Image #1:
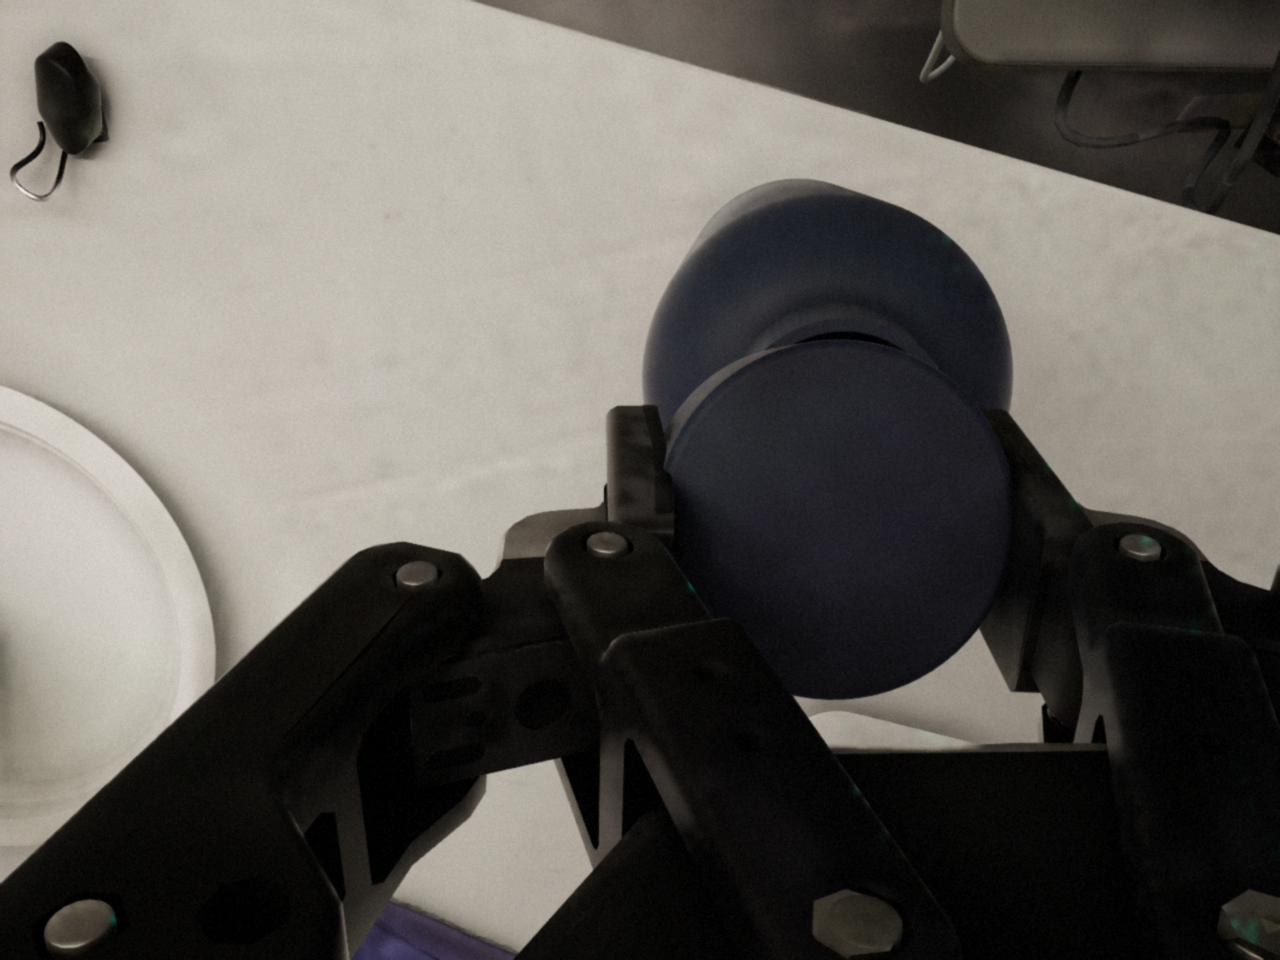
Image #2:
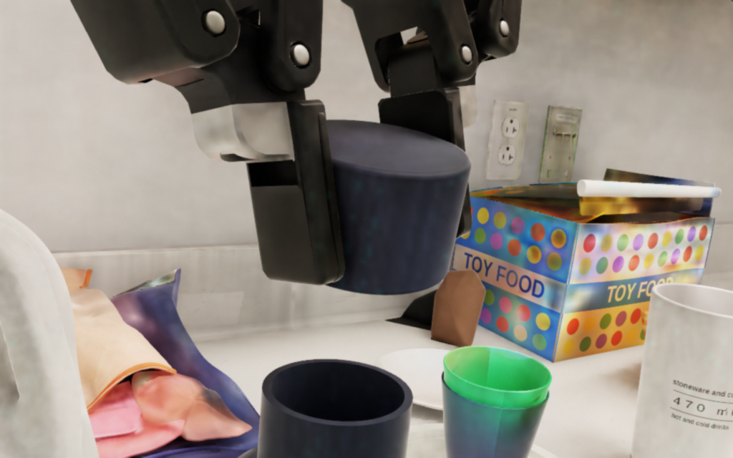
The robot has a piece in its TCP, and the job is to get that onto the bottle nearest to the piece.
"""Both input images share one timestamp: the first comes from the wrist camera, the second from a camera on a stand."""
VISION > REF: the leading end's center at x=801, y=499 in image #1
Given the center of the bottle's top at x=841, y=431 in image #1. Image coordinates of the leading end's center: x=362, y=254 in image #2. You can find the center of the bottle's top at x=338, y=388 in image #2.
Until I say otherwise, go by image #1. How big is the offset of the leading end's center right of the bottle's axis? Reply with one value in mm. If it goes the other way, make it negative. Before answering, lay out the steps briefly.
Leading end at x=801, y=499, bottle at x=841, y=431
Gap along the axis ≈ 31.9 mm
Pushed straight on, it lands at x=793, y=448
Its miss has a component of 47.3 px left
Scale that way ≈ 6.25 px/mm
Offset = 47.3 / 6.25 = 7.6 mm
Answer: -7.6
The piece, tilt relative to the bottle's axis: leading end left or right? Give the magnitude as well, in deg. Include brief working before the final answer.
Leading end at x=801, y=499
20 mm back along its center line: x=826, y=515
If it were straight, that would be at x=808, y=542
The difference has a component of 17.4 px right
At about 8.24 px/mm, that's 17.4 / 8.24 = 2.1 mm
Its tail end leans asin(2.1 / 20) = 6° that way, so its leading end points left
Answer: 6° left
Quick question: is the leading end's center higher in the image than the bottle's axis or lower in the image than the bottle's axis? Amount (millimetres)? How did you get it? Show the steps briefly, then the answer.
Leading end at x=801, y=499, bottle at x=841, y=431
Gap along the axis ≈ 31.9 mm
Pushed straight on, it lands at x=793, y=448
Its miss has a component of 17.5 px down in the image
Scale that way ≈ 6.06 px/mm
Offset = 17.5 / 6.06 = 2.9 mm
Answer: 2.9 mm lower
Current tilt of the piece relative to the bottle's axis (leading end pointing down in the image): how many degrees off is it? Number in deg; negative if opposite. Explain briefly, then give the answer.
Leading end at x=801, y=499
20 mm back along its center line: x=826, y=515
If it were straight, that would be at x=808, y=542
The difference has a component of 26.3 px up in the image
At about 7.85 px/mm, that's 26.3 / 7.85 = 3.4 mm
Its tail end leans asin(3.4 / 20) = 10° that way, so its leading end points down in the image
Answer: 10
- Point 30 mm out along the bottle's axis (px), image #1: x=856, y=477
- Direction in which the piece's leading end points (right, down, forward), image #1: [-0.03, -0.08, 1.00]
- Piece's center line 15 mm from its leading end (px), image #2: x=371, y=197
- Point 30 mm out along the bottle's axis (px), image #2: x=349, y=269
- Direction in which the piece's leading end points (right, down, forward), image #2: [-0.15, 0.91, 0.38]
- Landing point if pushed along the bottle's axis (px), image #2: x=350, y=376
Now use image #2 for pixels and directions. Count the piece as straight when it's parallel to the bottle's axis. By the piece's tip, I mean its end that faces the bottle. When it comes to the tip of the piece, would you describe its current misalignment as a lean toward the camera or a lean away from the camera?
Away
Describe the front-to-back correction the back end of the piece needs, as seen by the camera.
Leaning away from the camera
